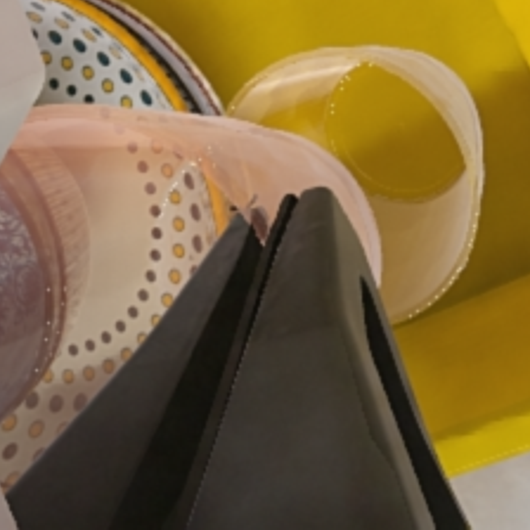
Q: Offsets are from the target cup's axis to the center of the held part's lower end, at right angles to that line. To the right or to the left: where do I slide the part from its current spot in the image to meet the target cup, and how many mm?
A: To the right, 7.2 mm
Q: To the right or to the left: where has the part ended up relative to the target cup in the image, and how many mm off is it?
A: To the left, 7.2 mm
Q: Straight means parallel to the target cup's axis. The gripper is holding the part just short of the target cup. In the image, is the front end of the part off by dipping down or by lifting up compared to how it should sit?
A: down
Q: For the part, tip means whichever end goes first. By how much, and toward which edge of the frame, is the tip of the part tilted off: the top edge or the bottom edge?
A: 8° toward the bottom edge
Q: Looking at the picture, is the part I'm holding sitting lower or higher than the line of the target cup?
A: lower
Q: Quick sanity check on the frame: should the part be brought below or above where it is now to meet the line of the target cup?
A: Above
